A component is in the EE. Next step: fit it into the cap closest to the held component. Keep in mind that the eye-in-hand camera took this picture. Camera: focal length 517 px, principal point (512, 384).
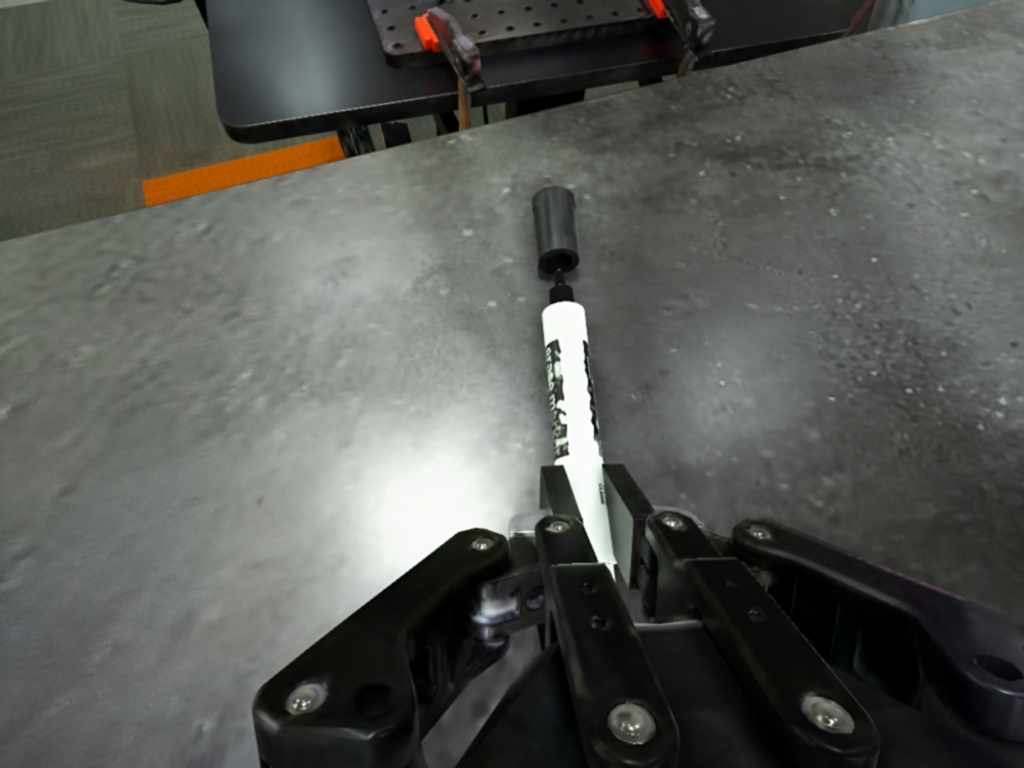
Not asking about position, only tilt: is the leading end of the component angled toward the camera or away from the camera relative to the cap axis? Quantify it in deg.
0°
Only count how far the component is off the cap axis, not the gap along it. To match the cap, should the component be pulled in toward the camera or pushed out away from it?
Pulled in
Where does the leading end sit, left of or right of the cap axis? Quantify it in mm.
0 mm
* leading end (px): (558, 269)
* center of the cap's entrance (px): (558, 261)
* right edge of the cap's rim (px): (572, 260)
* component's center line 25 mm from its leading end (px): (564, 322)
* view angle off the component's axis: 52°
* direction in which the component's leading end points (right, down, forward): [-0.04, -0.90, 0.43]
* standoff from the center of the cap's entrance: 2 mm
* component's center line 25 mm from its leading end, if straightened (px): (563, 323)
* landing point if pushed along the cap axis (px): (558, 264)
